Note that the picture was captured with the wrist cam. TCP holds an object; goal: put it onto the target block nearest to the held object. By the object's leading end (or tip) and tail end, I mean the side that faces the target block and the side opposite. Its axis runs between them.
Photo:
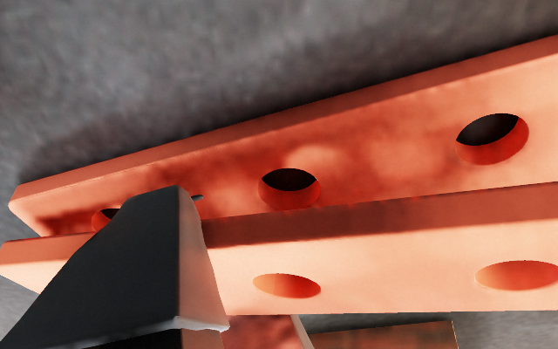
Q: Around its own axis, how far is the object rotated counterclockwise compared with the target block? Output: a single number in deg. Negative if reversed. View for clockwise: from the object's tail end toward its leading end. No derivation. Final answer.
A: 1

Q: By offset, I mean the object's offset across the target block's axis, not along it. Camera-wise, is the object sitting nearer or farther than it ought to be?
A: farther

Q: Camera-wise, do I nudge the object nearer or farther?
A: nearer

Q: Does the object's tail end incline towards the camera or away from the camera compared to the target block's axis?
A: away

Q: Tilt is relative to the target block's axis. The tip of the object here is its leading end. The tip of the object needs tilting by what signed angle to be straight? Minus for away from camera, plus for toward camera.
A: -10°
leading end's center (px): [287, 252]
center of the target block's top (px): [287, 190]
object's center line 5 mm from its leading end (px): [284, 280]
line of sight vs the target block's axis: 48 deg
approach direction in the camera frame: [0.02, -0.73, 0.69]
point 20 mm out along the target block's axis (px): [286, 283]
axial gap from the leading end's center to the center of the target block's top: 12.8 mm
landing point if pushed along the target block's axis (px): [288, 196]
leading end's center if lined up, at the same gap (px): [286, 246]
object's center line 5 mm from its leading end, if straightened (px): [287, 277]
